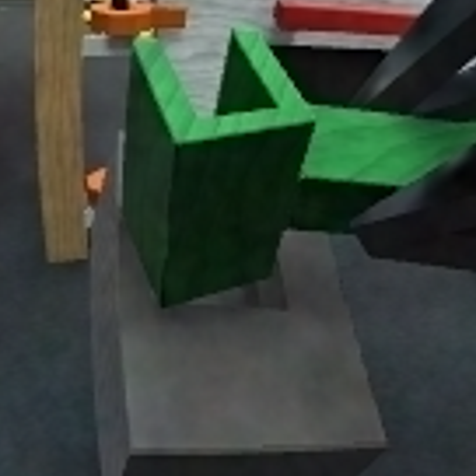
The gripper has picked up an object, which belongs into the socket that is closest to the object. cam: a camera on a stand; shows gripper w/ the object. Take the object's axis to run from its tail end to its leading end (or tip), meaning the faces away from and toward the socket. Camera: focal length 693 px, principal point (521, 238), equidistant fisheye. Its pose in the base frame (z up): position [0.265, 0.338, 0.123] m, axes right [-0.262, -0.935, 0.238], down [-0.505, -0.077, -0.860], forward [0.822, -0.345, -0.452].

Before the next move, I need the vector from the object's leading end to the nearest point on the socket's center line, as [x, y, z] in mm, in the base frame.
[5.8, -5.1, -0.1]

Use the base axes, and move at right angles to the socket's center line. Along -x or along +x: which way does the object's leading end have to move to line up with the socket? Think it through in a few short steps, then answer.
Move right ≈ 4.3 mm, along [-0.09, -0.94, -0.34]
Move farther from the camera ≈ 6.4 mm, along [0.96, -0.17, 0.22]
x: 4.3 × -0.09 + 6.4 × 0.96 = 5.8 mm
Final answer: +x

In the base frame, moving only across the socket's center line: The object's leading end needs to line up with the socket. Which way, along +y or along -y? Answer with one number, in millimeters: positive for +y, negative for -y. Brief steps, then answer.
Move right ≈ 4.3 mm, along [-0.09, -0.94, -0.34]
Move farther from the camera ≈ 6.4 mm, along [0.96, -0.17, 0.22]
y: 4.3 × -0.94 + 6.4 × -0.17 = -5.1 mm
Final answer: -5.1

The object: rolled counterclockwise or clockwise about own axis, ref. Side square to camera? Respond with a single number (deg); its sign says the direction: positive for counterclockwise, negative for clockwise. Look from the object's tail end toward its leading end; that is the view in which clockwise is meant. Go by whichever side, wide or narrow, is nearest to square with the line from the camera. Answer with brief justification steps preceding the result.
Across its leading end, its midline runs from (136, 251) to (242, 225)
Square to the camera, that would run from (134, 230) to (247, 245)
So it's rolled about 27° counterclockwise
Final answer: 27

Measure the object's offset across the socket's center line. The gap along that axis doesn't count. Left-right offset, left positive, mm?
4.3 mm

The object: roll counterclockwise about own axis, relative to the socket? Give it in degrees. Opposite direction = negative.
16

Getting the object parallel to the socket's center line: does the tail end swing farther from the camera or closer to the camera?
farther

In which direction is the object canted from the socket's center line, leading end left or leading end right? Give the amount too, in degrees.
right, 10°

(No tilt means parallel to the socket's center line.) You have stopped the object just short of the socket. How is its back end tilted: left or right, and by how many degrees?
Left, 10°

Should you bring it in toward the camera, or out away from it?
Out away from it

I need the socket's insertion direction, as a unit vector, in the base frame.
[0.26, 0.31, -0.91]
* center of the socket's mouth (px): (213, 237)
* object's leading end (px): (190, 238)
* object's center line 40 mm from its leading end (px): (217, 73)
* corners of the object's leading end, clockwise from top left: (115, 199), (217, 177), (271, 278), (161, 310)
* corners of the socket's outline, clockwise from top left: (146, 169), (265, 188), (289, 310), (152, 299)
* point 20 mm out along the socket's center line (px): (245, 170)
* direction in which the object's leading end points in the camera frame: [-0.42, 0.64, 0.64]
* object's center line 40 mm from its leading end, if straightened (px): (262, 80)
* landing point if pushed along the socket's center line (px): (185, 250)
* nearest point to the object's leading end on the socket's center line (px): (219, 225)
